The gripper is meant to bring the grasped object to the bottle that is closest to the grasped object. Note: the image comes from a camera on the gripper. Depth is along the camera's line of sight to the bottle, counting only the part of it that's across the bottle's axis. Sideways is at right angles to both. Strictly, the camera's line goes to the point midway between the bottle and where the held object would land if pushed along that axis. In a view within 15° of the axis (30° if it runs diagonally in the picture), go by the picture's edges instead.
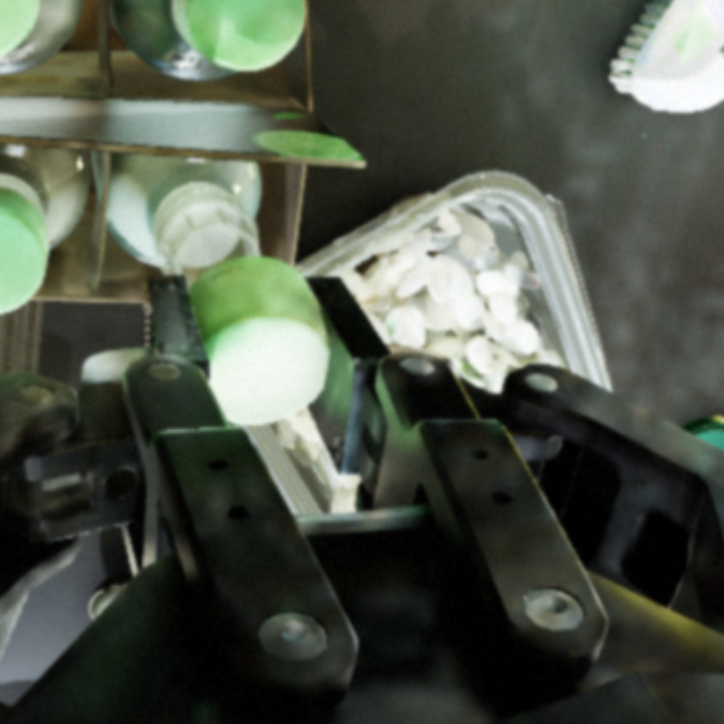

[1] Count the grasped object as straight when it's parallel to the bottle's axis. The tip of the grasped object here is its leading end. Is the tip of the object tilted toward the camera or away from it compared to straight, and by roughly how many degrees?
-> Toward the camera, 12°
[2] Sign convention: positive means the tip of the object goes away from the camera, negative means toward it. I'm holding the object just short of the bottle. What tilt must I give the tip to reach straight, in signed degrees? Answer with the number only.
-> 12
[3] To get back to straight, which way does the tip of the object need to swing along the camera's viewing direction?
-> Away from the camera
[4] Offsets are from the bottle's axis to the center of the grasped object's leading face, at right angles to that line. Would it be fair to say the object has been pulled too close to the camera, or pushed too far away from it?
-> pulled
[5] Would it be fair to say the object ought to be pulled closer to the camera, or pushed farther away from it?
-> pushed
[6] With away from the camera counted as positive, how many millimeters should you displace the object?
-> 3.0 mm
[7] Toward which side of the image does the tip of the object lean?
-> Right
